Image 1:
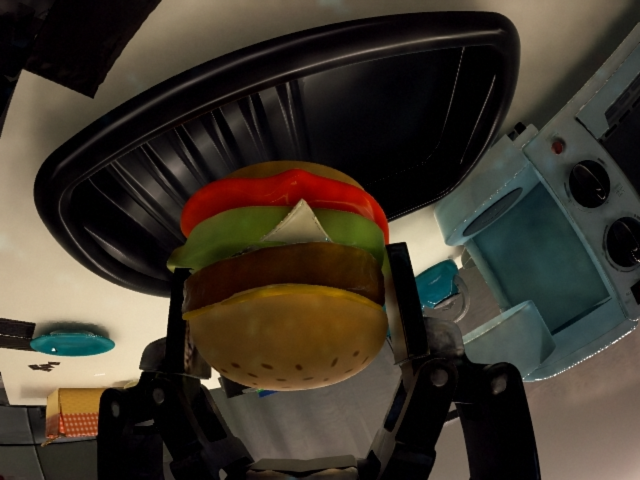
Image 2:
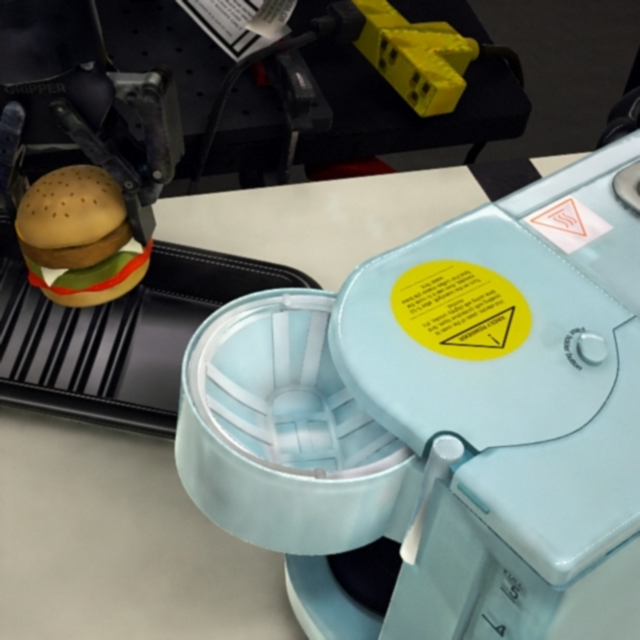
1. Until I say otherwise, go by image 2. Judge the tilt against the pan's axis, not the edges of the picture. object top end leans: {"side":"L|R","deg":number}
{"side":"L","deg":17}
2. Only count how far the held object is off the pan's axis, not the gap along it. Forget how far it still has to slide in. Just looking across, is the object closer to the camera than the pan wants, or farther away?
farther away
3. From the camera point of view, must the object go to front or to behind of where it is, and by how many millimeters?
To front, 18.8 mm
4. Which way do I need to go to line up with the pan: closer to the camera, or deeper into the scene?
Closer to the camera.
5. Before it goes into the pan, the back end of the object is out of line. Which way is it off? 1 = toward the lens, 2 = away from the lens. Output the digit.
2
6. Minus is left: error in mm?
-18.0 mm
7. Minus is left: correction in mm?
18.0 mm
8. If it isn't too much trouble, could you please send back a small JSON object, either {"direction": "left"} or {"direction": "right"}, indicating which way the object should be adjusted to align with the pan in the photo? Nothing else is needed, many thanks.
{"direction": "right"}
